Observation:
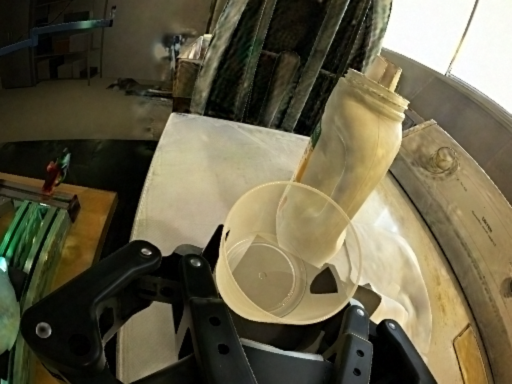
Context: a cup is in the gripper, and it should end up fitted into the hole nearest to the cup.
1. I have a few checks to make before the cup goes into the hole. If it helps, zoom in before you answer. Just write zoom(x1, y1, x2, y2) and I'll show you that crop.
zoom(160, 104, 440, 384)
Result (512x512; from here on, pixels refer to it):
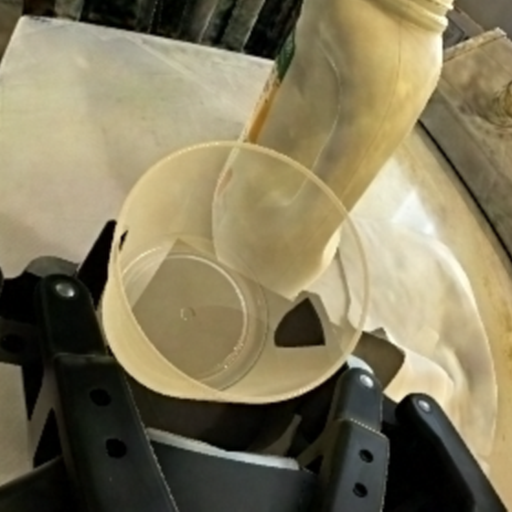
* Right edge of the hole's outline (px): [298, 378]
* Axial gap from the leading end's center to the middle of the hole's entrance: 1.91 cm

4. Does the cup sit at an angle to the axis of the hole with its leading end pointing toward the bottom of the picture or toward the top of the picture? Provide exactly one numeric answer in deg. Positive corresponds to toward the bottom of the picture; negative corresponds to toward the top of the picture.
-12.6

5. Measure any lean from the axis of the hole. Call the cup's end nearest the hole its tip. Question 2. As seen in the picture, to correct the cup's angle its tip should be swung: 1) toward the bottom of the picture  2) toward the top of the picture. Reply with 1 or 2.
1
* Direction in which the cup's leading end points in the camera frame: [-0.25, 0.55, 0.80]
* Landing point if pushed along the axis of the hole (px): [171, 334]

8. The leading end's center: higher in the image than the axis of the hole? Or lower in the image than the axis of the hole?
Higher
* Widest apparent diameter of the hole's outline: 160 px
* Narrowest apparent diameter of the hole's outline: 145 px
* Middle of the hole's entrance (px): [227, 378]
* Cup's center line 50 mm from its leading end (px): [241, 271]
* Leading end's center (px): [186, 314]
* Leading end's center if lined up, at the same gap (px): [248, 362]
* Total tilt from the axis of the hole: 12.8°
